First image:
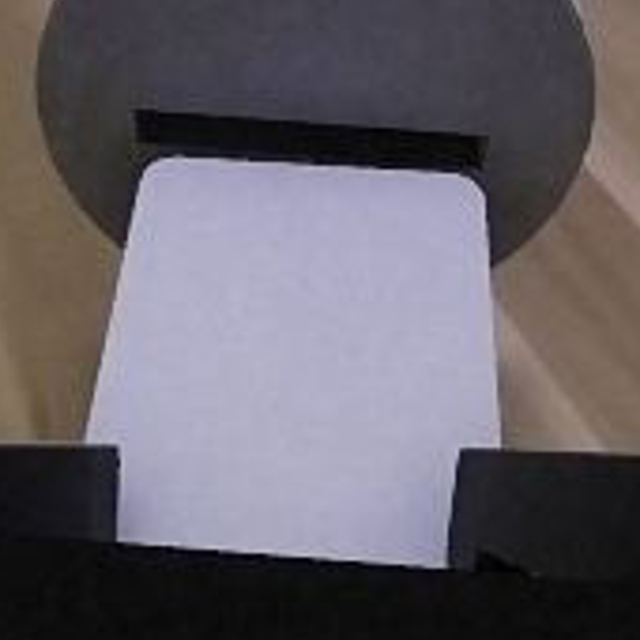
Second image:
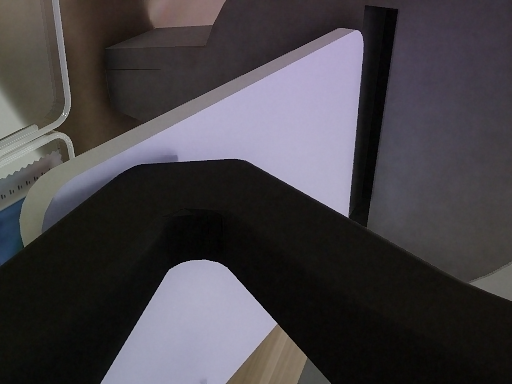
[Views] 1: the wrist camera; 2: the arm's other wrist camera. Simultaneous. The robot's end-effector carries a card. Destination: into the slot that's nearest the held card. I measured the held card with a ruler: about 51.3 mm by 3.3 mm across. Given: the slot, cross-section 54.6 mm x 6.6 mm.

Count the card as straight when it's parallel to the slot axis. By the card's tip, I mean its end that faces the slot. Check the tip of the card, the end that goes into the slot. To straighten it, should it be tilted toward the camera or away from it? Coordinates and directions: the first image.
Away from it
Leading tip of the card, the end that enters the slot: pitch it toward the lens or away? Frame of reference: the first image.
Away
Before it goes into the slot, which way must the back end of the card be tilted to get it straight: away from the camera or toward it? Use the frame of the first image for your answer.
The back end must be tilted 7° toward the camera.
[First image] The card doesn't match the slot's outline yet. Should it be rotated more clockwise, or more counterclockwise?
It should be rotated more clockwise.
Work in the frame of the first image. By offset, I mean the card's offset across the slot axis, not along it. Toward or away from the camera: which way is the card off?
Away from the camera
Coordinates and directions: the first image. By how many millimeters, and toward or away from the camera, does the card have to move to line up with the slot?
2 mm toward the camera.
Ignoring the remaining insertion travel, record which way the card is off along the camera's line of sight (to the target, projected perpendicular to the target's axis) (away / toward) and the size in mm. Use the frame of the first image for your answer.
Away, 2 mm
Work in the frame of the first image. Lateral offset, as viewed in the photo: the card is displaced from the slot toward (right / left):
Right
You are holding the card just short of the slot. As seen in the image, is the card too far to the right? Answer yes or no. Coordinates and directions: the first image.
Yes
